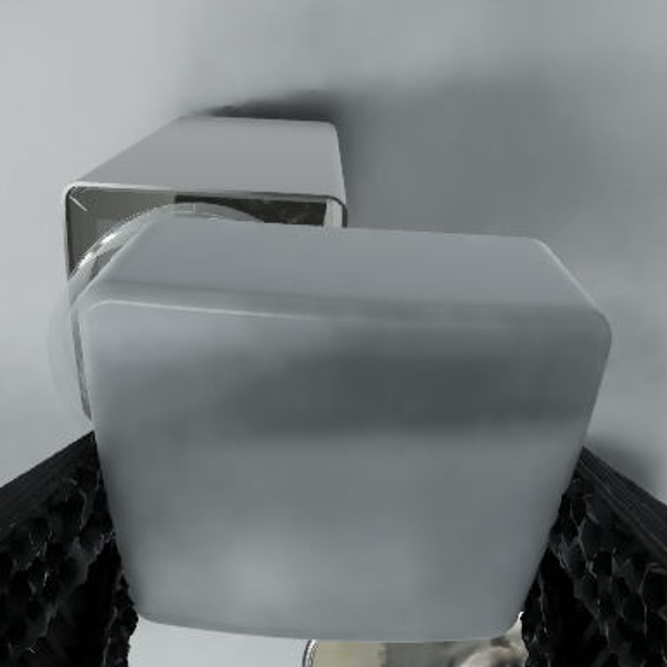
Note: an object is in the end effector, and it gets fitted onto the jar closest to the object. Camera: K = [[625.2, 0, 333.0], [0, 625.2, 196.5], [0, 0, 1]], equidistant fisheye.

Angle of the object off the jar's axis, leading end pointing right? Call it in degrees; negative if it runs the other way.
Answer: +1
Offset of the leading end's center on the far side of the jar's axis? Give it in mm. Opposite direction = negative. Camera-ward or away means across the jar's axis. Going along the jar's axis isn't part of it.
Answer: -8.9
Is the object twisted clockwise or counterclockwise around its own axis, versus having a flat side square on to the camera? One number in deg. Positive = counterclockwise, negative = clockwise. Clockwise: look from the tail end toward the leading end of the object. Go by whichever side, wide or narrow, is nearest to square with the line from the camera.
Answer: -3
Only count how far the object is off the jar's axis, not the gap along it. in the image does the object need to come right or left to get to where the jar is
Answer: left
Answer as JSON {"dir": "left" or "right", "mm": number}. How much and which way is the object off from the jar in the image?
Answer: {"dir": "right", "mm": 26.6}
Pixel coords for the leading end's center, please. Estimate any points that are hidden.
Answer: (336, 407)
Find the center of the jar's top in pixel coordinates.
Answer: (179, 374)
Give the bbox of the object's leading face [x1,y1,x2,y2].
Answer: [137, 213, 557, 537]
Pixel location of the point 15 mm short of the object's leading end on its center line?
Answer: (335, 470)
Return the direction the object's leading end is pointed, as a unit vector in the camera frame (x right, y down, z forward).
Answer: [0.01, -0.28, 0.96]
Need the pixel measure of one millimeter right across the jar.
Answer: 5.5
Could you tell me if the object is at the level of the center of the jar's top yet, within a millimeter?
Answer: no
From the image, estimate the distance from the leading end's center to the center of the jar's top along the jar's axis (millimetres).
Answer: 14.3
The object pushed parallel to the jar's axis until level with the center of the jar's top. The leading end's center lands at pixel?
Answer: (334, 362)
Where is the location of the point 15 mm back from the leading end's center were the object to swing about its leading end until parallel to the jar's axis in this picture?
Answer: (338, 468)
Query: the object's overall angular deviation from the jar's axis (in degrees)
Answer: 2
